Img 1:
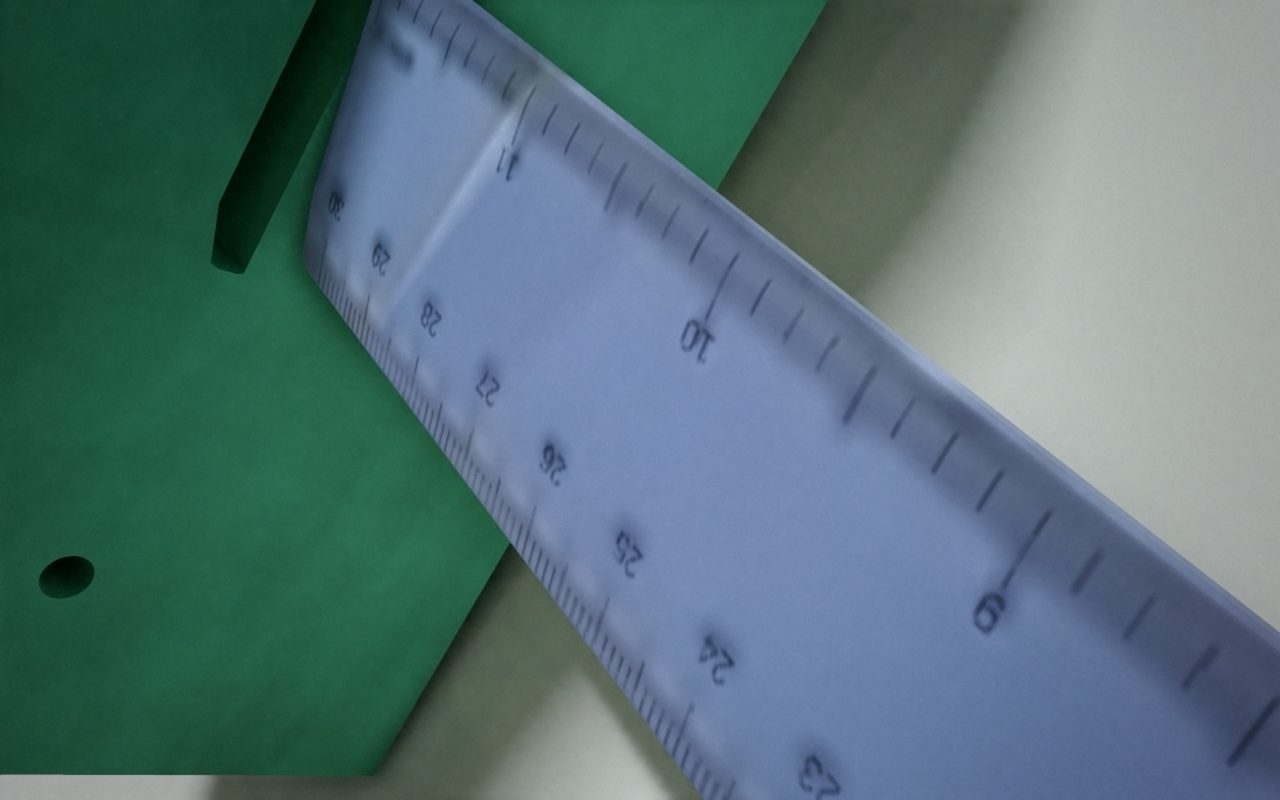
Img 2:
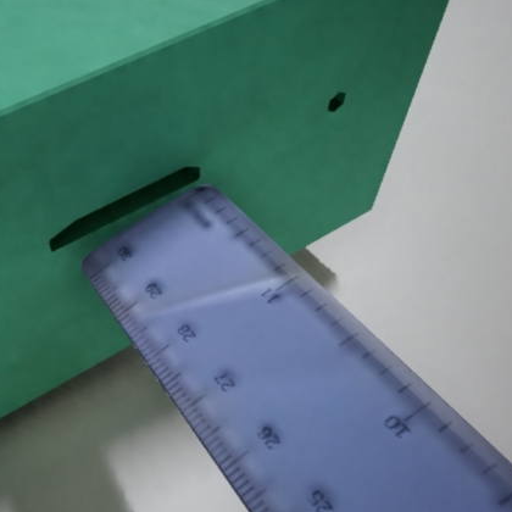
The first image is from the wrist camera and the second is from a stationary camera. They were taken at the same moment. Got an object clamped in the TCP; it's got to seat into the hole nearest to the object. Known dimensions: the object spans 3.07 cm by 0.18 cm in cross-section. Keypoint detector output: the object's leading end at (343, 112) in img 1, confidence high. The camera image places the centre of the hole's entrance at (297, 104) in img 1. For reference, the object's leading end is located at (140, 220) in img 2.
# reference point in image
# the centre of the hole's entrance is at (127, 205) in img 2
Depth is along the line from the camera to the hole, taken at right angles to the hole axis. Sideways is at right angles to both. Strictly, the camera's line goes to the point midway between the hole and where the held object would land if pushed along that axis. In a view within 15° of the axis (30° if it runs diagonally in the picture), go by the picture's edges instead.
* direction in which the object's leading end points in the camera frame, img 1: [-0.51, -0.53, 0.67]

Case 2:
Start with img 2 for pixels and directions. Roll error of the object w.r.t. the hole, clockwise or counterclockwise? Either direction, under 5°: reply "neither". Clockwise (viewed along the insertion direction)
counterclockwise

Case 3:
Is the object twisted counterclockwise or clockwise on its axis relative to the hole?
counterclockwise
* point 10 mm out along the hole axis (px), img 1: (340, 150)
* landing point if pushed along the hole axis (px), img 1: (334, 103)
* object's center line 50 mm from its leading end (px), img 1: (625, 412)
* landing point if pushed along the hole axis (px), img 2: (134, 213)
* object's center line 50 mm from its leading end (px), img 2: (326, 435)

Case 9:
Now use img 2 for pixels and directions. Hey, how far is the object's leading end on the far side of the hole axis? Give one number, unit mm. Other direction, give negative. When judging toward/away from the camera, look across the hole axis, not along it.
3.5

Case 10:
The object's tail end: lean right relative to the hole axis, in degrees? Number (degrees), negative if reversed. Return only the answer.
0

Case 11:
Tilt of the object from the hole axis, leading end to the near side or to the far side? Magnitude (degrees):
far side, 1°

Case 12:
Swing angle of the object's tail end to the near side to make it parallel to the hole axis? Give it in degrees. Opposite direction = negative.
-1

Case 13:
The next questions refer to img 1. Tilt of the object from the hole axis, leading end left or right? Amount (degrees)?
right, 1°

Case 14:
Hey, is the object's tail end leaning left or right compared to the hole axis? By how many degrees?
left, 1°

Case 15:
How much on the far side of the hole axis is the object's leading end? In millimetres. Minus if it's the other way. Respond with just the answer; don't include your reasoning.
2.5
